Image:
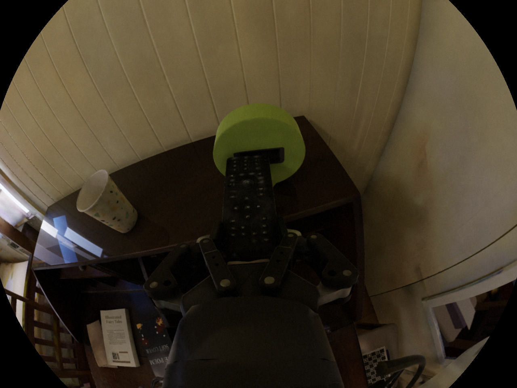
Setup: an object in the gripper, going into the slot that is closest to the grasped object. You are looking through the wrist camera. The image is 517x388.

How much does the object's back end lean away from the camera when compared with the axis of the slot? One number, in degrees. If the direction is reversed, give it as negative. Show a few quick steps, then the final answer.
If it were straight, the object would be seen about 44° from end-on
It's seen about 43° from end-on
Its back end leans 44 - 43 = 1° toward the camera, so its leading end points away from the camera
=> -1
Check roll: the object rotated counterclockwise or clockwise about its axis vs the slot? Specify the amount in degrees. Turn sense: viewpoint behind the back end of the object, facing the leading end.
clockwise, 4°
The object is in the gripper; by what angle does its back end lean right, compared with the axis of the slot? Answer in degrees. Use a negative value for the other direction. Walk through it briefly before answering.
Leading end at (248, 161)
50 mm back along its center line: (248, 189)
If it were straight, that would be at (248, 189)
The difference has a component of 0.3 px right
At about 0.8 px/mm, that's 0.3 / 0.8 = 0.4 mm
Its back end leans asin(0.4 / 50) = 0° that way
=> 0
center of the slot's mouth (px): (259, 157)
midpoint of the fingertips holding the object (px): (249, 224)
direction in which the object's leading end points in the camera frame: [-0.05, -0.80, 0.60]
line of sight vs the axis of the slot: 43°
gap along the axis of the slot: 4.1 mm
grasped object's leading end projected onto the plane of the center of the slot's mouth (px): (248, 159)
